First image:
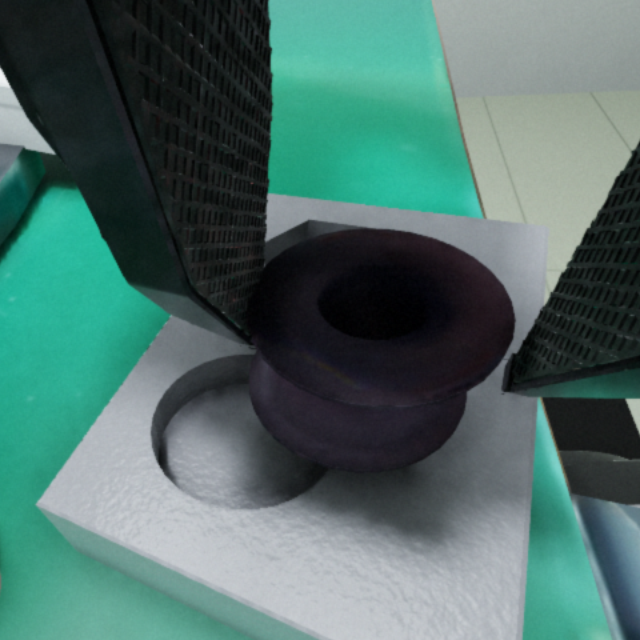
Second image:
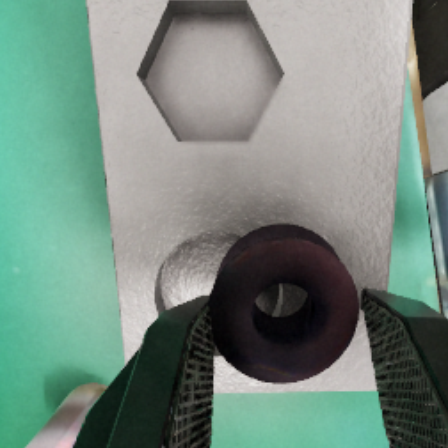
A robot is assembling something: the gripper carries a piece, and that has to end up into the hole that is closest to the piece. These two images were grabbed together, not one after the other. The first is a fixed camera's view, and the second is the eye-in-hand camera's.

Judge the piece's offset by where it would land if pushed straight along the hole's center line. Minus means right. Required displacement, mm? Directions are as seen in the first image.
17.2 mm
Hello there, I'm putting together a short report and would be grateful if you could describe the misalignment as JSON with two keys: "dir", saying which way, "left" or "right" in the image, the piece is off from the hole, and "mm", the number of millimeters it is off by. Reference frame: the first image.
{"dir": "right", "mm": 17.2}
